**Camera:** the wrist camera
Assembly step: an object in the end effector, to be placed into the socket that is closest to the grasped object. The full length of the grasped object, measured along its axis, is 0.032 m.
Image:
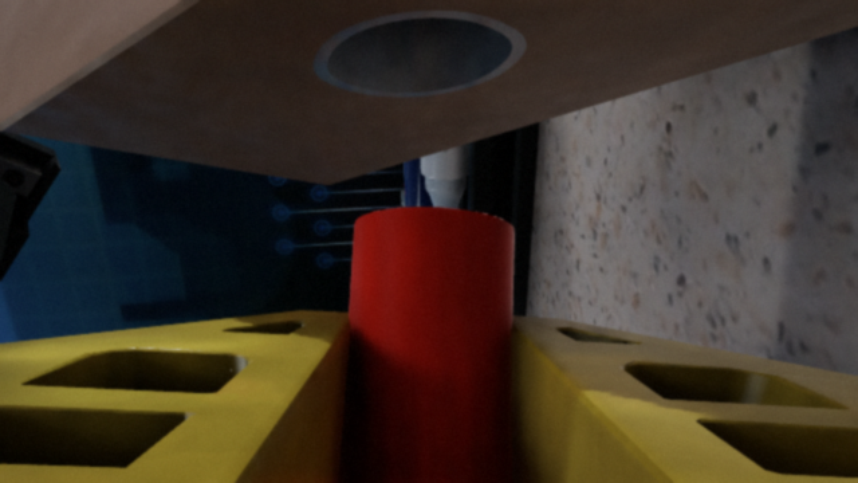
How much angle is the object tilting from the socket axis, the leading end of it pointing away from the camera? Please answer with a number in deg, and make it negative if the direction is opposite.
5

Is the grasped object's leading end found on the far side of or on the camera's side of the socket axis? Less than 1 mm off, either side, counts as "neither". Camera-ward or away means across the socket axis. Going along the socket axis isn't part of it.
neither

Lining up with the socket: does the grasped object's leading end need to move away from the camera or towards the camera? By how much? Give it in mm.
0.6 mm towards

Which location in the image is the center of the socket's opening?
(419, 60)

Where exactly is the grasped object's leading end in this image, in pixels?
(434, 227)

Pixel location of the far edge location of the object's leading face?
(435, 244)

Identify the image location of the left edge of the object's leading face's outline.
(355, 224)

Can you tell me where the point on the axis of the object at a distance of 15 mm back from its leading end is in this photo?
(427, 384)

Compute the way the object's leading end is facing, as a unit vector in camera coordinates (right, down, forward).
[0.04, -0.98, 0.22]

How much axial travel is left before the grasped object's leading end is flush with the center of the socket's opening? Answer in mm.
16.9 mm

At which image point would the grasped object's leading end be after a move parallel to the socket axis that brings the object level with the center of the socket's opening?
(420, 62)

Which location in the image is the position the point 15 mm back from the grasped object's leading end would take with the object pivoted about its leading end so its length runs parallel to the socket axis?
(447, 383)

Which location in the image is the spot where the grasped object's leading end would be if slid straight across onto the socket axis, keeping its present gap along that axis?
(433, 226)
